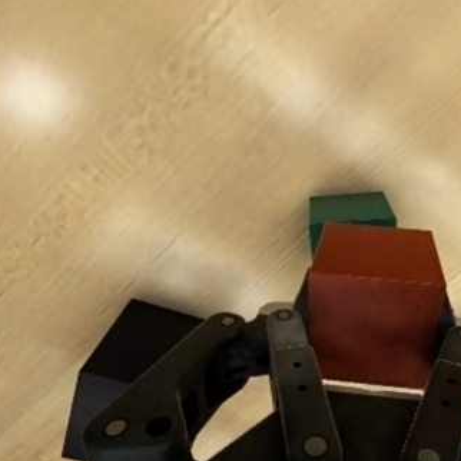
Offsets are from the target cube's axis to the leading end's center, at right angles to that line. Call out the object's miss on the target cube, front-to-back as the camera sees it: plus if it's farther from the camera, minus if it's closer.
+2 mm
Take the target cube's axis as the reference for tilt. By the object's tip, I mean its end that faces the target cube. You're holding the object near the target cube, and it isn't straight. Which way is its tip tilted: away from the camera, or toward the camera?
away
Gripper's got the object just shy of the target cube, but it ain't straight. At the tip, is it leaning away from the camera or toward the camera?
Away
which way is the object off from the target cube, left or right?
right
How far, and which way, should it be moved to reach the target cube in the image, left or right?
8 mm left
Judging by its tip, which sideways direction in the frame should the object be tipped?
Left
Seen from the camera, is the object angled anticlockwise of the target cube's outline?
No
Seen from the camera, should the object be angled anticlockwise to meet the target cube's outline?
Yes
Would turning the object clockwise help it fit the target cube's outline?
No.
